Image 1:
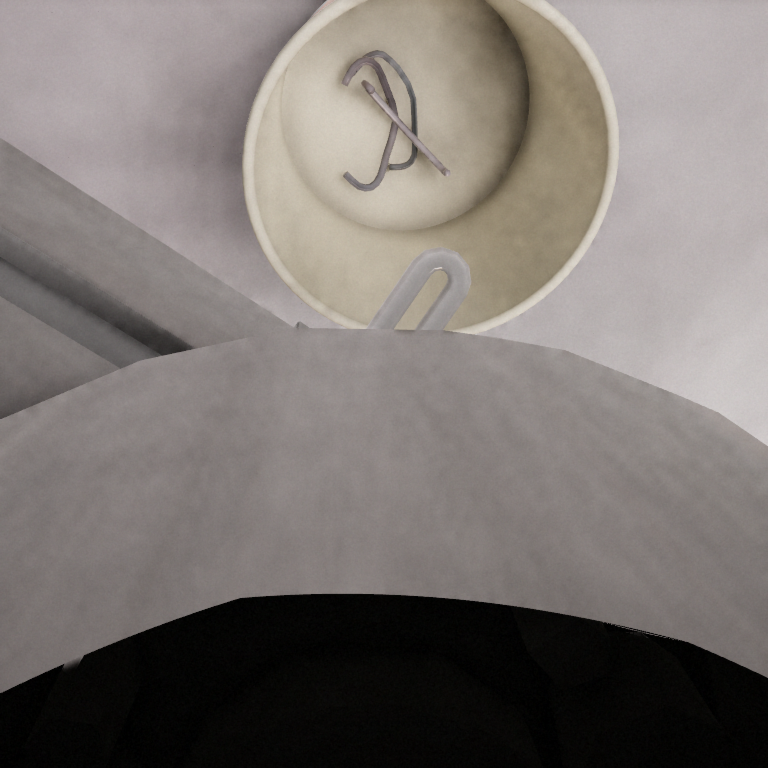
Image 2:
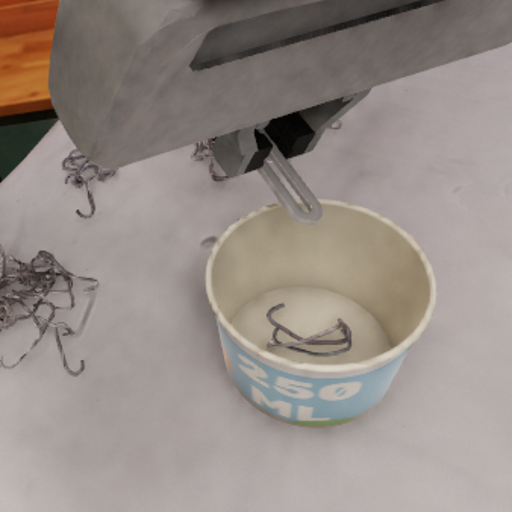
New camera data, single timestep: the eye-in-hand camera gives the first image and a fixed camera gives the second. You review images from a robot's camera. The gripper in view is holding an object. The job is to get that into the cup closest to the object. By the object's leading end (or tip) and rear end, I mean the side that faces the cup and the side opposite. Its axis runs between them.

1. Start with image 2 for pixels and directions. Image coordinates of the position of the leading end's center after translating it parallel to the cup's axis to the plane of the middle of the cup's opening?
(270, 233)
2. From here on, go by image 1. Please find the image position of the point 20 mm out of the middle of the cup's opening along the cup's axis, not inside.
(444, 213)
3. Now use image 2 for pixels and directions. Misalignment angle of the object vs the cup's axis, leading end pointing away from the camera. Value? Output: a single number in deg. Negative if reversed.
+5
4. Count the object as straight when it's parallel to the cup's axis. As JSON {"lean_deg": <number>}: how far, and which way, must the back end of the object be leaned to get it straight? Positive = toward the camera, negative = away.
{"lean_deg": -5}
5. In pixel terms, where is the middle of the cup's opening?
(315, 275)
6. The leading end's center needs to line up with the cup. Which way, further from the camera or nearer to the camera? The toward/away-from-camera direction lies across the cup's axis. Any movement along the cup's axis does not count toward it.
nearer
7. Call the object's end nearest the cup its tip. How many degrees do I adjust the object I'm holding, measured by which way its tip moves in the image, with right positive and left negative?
19°
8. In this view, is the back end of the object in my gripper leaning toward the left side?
No
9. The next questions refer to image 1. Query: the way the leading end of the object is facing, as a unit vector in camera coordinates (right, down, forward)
[-0.07, -0.26, 0.96]
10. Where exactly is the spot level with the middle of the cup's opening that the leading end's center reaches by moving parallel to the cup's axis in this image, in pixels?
(367, 278)
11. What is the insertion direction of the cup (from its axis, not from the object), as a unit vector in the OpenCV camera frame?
[-0.08, -0.57, 0.82]
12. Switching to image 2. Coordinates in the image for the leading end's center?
(272, 170)
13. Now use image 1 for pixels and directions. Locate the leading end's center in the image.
(379, 362)
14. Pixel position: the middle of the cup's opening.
(433, 183)
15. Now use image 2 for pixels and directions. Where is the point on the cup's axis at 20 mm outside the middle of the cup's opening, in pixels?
(318, 247)
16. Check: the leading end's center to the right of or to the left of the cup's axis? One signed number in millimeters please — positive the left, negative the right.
+21.0
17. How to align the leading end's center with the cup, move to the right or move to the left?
right
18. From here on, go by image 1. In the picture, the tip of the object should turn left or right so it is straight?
right
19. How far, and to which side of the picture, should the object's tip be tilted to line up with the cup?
4° to the right
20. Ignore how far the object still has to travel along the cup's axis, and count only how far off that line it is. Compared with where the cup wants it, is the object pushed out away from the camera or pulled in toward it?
Pushed out
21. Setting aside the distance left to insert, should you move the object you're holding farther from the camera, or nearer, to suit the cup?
Nearer
